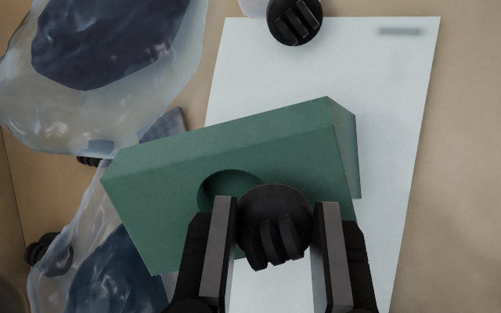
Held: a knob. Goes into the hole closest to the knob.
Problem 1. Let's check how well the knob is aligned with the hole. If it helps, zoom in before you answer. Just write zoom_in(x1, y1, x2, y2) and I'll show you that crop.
zoom_in(150, 33, 430, 313)
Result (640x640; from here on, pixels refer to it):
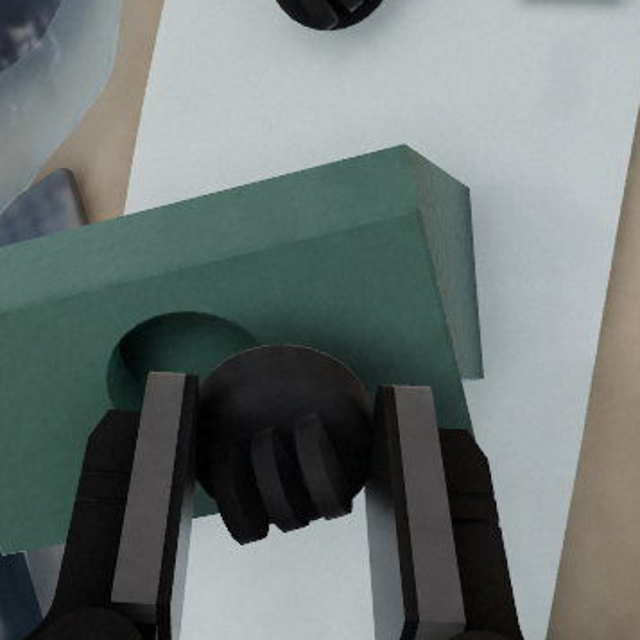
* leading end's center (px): (281, 417)
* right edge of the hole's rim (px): (277, 393)
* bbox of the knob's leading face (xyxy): [192, 342, 372, 486]
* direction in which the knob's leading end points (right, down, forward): [0.05, -0.50, 0.87]
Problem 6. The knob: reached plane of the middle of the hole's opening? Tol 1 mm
no
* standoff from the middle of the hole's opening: 12 mm
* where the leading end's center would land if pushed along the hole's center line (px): (282, 372)
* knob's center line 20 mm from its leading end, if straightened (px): (279, 509)
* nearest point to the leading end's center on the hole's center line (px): (184, 430)
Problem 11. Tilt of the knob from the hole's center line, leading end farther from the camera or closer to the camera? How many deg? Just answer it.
closer, 0.3°
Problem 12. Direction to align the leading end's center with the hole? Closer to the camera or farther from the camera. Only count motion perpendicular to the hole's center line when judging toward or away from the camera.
farther
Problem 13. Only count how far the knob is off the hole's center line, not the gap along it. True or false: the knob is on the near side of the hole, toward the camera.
True
